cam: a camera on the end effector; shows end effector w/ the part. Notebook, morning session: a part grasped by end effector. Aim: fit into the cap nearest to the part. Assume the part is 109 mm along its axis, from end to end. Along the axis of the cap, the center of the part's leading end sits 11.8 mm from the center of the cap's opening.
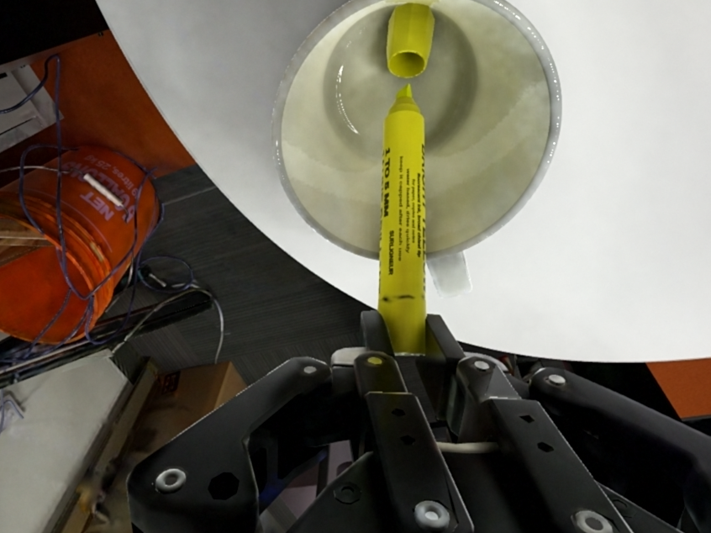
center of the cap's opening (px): [406, 64]
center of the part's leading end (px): [405, 85]
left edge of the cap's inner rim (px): [389, 64]
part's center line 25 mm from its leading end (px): [404, 142]
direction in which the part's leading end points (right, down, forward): [0.05, -0.98, 0.18]
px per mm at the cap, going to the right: 2.4
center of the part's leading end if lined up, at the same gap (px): [404, 88]
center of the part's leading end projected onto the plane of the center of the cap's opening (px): [407, 61]
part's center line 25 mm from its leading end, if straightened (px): [399, 139]
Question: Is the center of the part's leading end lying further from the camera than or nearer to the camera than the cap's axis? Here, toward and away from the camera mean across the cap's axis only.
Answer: nearer
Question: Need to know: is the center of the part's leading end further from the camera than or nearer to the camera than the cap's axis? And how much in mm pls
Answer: nearer, 2 mm
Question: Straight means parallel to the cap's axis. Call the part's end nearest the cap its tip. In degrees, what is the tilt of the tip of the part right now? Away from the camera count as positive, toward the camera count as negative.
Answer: -3.8°
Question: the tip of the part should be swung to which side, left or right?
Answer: right
